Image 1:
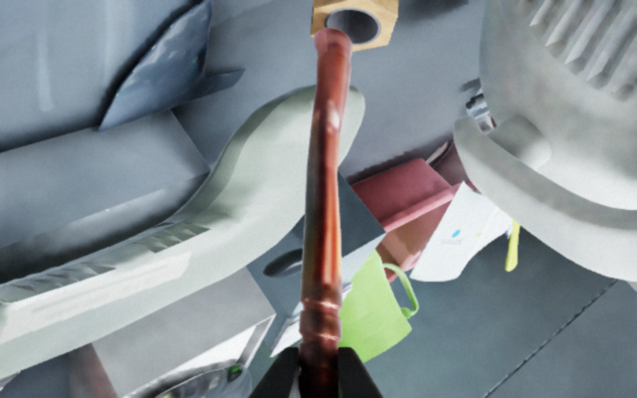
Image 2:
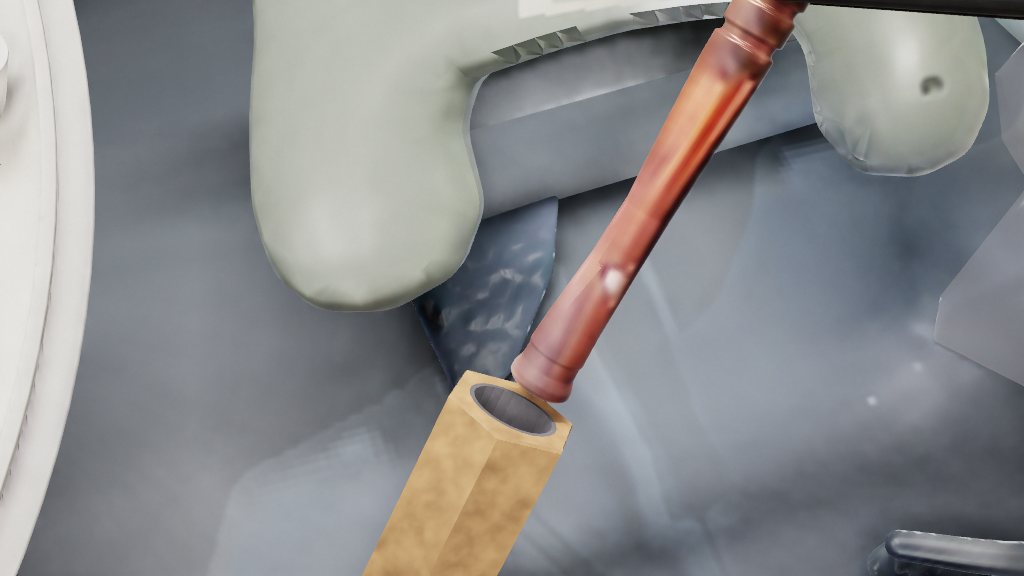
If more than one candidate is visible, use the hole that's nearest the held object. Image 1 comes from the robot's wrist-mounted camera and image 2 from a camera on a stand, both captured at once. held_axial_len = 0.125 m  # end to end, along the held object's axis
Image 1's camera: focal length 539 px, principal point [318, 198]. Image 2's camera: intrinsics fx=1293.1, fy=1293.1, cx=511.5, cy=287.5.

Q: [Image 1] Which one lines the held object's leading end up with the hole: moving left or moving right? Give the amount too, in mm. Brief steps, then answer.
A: Leading end at [333, 38], hole at [352, 27]
Gap along the axis ≈ 3.6 mm
Pushed straight in, it lands at [333, 26]
Its miss has a component of 18.3 px left
Scale that way ≈ 3.82 px/mm
Offset = 18.3 / 3.82 = 4.8 mm
Final answer: right, 4.8 mm
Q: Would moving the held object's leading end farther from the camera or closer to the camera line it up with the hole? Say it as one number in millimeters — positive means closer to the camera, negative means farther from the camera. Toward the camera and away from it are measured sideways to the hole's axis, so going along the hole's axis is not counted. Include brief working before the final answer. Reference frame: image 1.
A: Image 1: leading end at [333, 38], hole at [352, 27]
Image 2: leading end at [536, 388], hole at [513, 409]
Let g be the gap along the axis, d the offset away from image 1's camera, and s the offset to the right in image 1
s ≈ -4.8 mm
In image 1 it looks 3.0 mm out along the axis: 0.82 g + 0.57 d + 0.01 s = 3.0
In image 2 it looks 1.9 mm across the axis (right is positive): -0.9 d - 0.44 s = 1.9
Solving: g = 3.6 mm, d = 0.2 mm
Final answer: +0.2
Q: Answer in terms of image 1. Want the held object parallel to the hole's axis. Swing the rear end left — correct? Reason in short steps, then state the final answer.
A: Leading end at [333, 38]
50 mm back along its center line: [325, 219]
If it were straight, that would be at [318, 224]
The difference has a component of 6.4 px right
At about 4.36 px/mm, that's 6.4 / 4.36 = 1.5 mm
Its rear end leans asin(1.5 / 50) = 2° that way, so its leading end points left
Final answer: yes
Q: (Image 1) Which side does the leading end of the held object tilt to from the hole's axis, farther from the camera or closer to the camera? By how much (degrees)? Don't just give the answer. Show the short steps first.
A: If it were straight, the held object would be seen about 56° from end-on
It's seen about 52° from end-on
Its rear end leans 56 - 52 = 4° closer to the camera, so its leading end points farther from the camera
Final answer: farther, 4°
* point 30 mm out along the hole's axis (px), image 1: [345, 132]
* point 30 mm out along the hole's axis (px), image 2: [587, 261]
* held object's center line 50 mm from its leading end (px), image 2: [680, 149]
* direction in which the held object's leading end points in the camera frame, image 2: [-0.46, 0.80, 0.39]
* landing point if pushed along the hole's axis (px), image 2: [527, 405]
